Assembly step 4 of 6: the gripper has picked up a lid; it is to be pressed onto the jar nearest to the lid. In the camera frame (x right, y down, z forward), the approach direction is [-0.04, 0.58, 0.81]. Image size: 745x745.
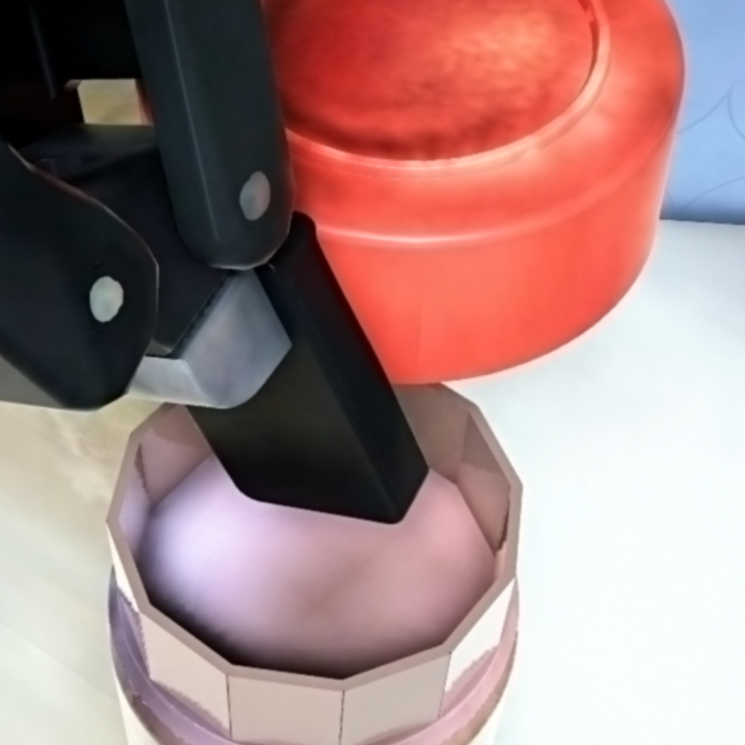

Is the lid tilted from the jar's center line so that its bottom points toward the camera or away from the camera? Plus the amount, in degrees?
1° away
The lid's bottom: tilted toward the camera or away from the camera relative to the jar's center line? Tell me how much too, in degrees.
1° away
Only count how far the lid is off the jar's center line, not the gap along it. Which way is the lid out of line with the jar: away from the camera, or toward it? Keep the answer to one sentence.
It is out of line away from the camera.
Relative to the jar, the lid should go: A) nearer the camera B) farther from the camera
A
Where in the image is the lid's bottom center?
(402, 182)
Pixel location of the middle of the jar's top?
(317, 502)
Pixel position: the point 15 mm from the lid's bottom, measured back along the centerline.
(407, 75)
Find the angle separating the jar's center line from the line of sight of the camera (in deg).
34
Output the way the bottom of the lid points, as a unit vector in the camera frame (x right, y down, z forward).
[0.00, 0.57, 0.82]
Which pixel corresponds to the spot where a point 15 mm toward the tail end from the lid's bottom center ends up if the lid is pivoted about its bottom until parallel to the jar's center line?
(412, 73)
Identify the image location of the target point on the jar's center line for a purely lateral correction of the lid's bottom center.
(322, 331)
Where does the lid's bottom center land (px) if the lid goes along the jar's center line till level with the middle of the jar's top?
(387, 362)
